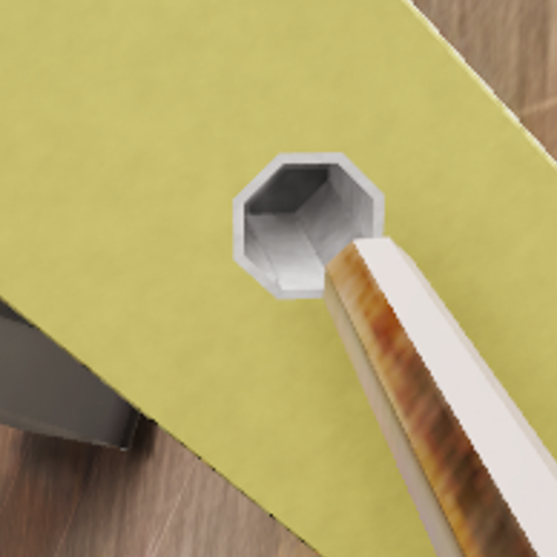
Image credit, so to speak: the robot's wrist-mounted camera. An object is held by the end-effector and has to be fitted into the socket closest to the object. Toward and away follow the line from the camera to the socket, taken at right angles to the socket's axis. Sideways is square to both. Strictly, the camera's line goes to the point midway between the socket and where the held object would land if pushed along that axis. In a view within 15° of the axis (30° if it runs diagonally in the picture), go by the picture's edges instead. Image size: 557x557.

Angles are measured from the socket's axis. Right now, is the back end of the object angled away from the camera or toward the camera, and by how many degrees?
Away from the camera, 13 degrees

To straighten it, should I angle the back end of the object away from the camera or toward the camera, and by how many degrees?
Toward the camera, 13 degrees

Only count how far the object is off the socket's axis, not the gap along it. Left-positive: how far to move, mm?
2 mm

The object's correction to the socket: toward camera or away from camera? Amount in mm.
Away from camera, 3 mm.

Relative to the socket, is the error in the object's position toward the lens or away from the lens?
Toward the lens
